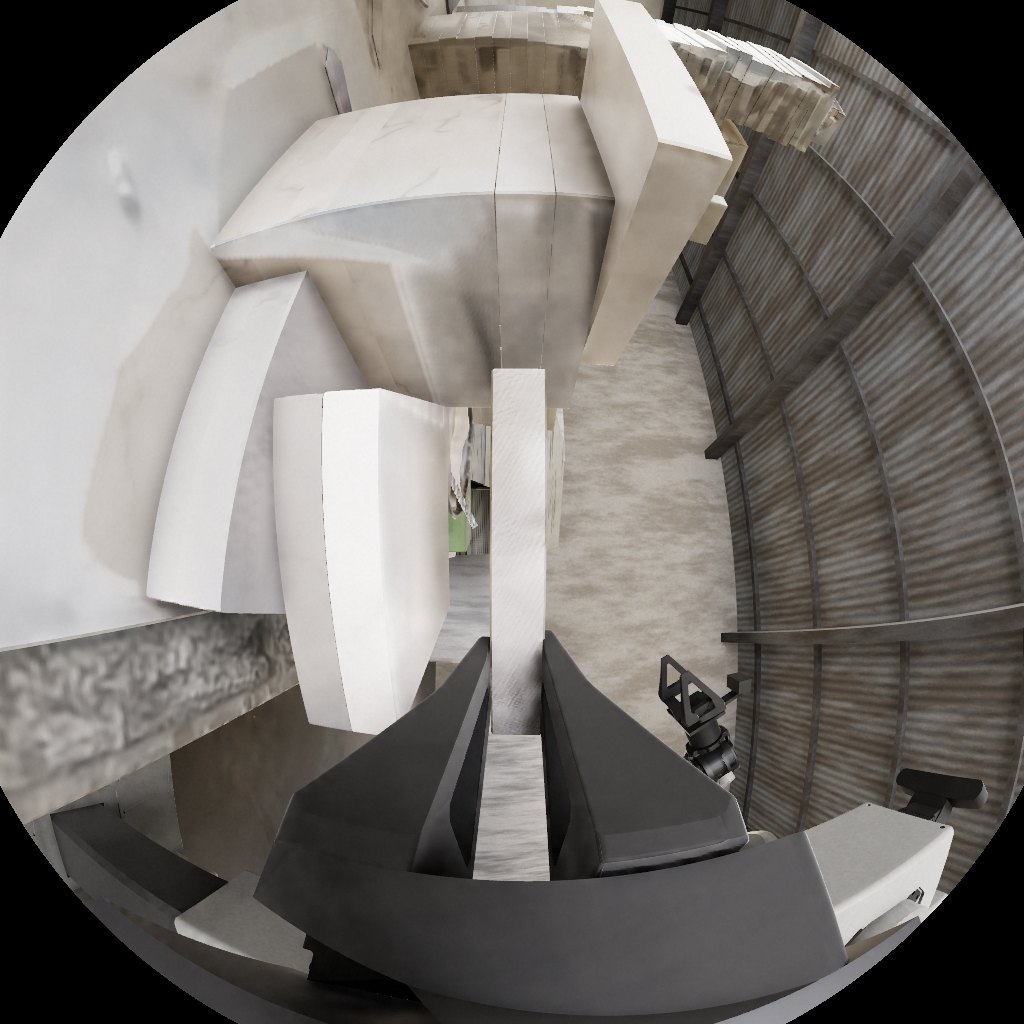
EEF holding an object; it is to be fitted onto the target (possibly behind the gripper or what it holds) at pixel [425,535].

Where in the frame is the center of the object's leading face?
[500, 543]

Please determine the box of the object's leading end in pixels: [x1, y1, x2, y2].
[491, 367, 506, 735]

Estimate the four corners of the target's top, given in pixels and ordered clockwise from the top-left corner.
[373, 376], [448, 407], [451, 604], [400, 739]

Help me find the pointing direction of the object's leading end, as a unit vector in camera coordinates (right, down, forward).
[-1.00, -0.01, 0.02]

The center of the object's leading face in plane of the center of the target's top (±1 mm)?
No

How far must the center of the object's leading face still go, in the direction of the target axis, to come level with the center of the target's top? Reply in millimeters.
26.8 mm

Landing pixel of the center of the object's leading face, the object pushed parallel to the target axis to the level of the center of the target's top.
[430, 541]

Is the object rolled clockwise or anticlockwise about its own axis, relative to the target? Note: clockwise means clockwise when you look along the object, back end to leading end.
Clockwise

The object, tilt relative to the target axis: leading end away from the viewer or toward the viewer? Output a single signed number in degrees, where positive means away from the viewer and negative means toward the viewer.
1

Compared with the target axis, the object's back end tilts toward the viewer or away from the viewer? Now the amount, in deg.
1° toward

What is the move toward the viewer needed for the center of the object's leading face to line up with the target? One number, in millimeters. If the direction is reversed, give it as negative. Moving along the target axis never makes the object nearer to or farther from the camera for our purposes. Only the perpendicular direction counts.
8.0

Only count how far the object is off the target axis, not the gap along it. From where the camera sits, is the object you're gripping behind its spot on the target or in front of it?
Behind
